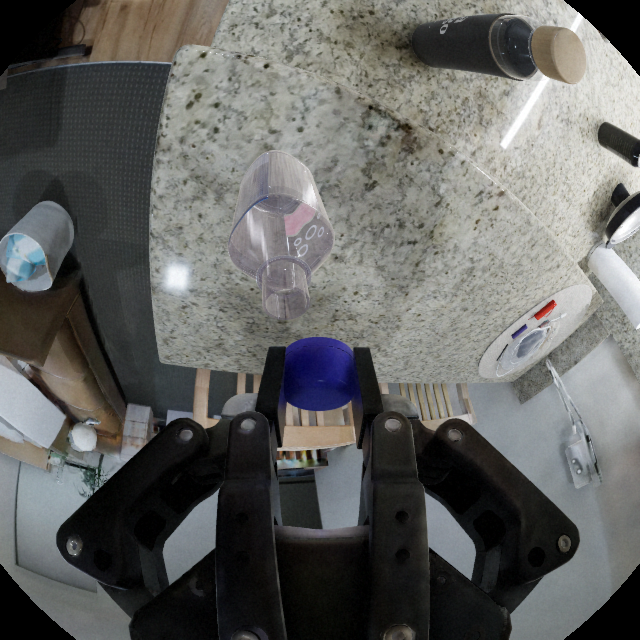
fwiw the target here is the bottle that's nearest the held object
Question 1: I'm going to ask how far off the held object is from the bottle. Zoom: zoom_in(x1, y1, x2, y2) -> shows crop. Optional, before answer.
zoom_in(190, 270, 390, 470)
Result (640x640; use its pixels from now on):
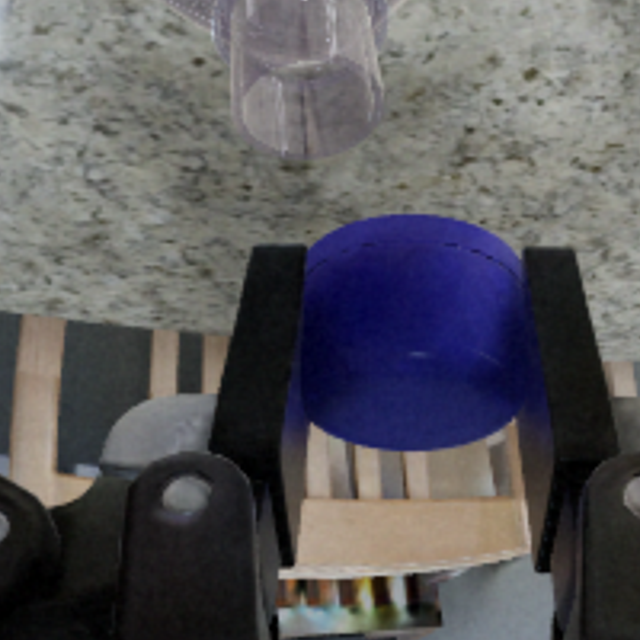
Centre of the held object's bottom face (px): (410, 279)
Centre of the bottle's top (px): (308, 109)
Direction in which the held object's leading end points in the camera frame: [0.00, -0.76, 0.65]
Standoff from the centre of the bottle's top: 38 mm
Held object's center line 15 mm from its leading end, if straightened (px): (428, 380)
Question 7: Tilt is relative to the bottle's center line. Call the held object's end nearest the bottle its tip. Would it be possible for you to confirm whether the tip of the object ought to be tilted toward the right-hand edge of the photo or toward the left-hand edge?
It ought to be tilted toward the left-hand edge.
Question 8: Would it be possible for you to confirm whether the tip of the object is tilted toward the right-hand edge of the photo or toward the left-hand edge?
It is tilted toward the right-hand edge.
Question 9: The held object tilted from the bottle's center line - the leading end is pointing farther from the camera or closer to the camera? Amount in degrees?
Farther, 0.6°
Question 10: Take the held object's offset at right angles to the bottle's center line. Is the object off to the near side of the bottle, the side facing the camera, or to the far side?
near
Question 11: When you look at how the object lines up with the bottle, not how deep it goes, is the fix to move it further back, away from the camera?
Yes
